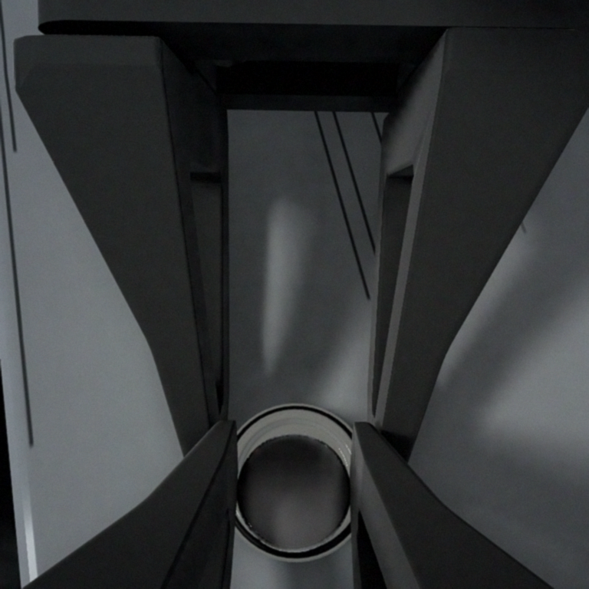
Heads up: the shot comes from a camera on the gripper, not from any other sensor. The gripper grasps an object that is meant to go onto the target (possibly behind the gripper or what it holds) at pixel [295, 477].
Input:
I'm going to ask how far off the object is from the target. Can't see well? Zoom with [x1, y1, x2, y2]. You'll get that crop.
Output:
[130, 269, 450, 589]
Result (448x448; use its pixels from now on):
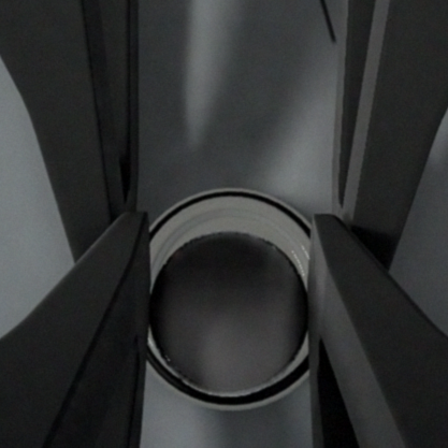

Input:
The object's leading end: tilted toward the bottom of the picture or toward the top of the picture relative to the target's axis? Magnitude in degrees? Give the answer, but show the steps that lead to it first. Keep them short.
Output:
Leading end at (228, 312)
10 mm back along its center line: (229, 300)
If it were straight, that would be at (228, 308)
The difference has a component of 8.1 px toward the top of the picture
At about 8.9 px/mm, that's 8.1 / 8.9 = 0.9 mm
Its top leans asin(0.9 / 10) = 5° that way, so its leading end points toward the bottom of the picture
=> Down, 5°

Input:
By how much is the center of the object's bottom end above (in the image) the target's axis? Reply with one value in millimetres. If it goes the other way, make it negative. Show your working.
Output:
Leading end at (228, 312), target at (230, 291)
Gap along the axis ≈ 3.3 mm
Pushed straight on, it lands at (229, 313)
Its miss has a component of 22.1 px toward the bottom of the picture
Scale that way ≈ 7.95 px/mm
Offset = 22.1 / 7.95 = 2.8 mm
=> -2.8

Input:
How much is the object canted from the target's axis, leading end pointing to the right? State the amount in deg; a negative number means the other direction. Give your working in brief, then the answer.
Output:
Leading end at (228, 312)
10 mm back along its center line: (229, 300)
If it were straight, that would be at (228, 308)
The difference has a component of 1.2 px to the right
At about 8.56 px/mm, that's 1.2 / 8.56 = 0.1 mm
Its top leans asin(0.1 / 10) = 1° that way, so its leading end points to the left
=> -1

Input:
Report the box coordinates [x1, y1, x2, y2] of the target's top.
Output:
[135, 195, 326, 394]

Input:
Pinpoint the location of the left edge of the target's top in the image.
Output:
(134, 291)

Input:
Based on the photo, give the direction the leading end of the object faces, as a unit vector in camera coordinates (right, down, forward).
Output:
[-0.01, 0.41, 0.91]

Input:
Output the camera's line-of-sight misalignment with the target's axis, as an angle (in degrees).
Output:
4°

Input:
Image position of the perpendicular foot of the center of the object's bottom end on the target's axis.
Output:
(230, 289)
